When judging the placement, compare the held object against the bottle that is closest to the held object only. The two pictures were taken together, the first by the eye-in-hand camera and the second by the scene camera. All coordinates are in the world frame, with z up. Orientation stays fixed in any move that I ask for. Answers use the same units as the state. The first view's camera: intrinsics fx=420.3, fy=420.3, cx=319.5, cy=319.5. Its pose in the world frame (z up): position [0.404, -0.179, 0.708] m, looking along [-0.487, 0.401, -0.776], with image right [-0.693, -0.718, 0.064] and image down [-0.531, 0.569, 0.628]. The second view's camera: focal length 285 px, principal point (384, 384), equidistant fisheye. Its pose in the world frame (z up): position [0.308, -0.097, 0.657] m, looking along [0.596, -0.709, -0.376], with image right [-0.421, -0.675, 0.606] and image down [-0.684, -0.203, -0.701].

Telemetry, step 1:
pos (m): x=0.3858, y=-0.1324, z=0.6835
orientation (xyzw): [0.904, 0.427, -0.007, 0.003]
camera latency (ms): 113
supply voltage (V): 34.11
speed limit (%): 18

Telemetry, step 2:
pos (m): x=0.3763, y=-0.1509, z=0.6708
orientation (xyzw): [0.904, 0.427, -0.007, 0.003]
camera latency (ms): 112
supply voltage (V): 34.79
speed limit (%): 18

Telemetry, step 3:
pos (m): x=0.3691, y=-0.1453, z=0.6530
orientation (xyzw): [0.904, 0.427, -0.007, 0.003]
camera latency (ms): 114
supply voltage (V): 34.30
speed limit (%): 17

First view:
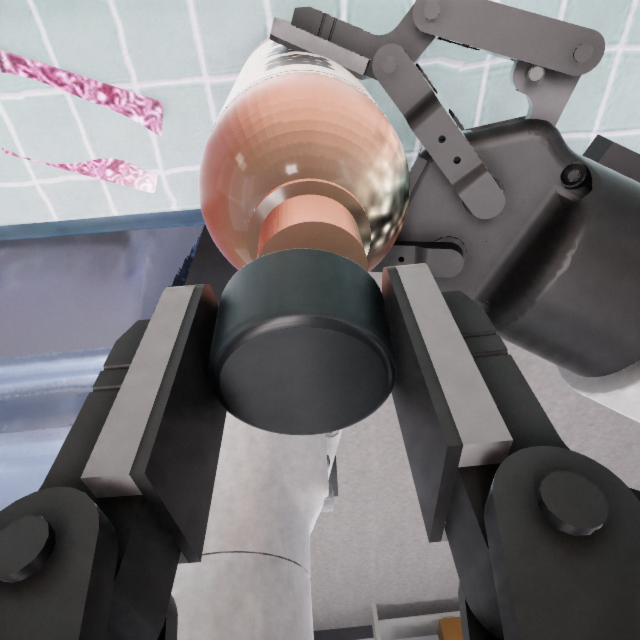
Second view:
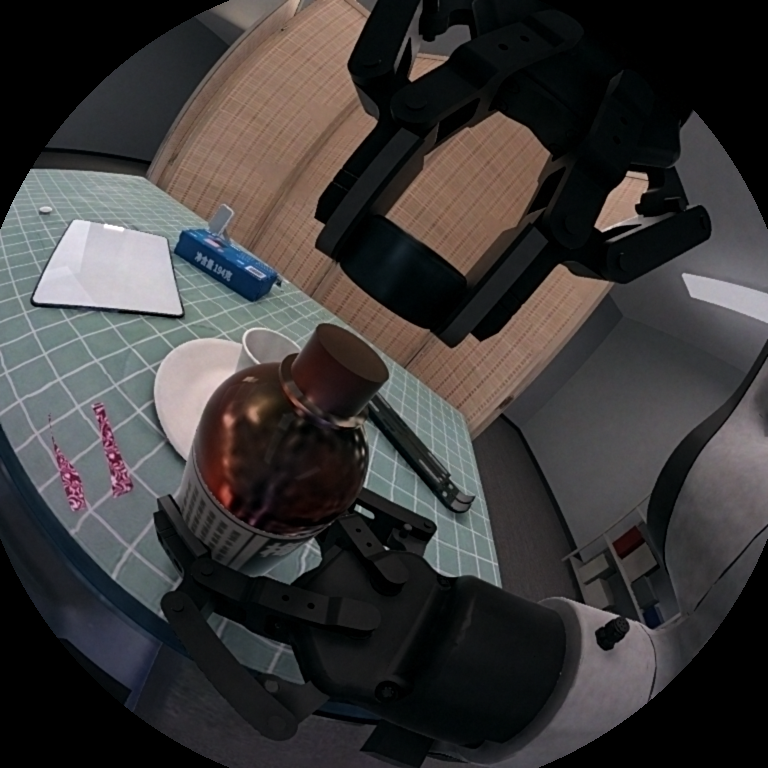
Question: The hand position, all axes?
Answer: x=0.3691, y=-0.1453, z=0.6530

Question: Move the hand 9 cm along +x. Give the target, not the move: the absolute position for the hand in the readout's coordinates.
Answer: x=0.4591, y=-0.1453, z=0.6530

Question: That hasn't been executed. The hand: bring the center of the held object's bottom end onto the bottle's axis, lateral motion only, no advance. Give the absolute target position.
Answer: x=0.3658, y=-0.1459, z=0.6530

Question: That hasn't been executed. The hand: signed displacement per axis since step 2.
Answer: x=-0.0072, y=0.0056, z=-0.0178

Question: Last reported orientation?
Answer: [0.904, 0.427, -0.007, 0.003]
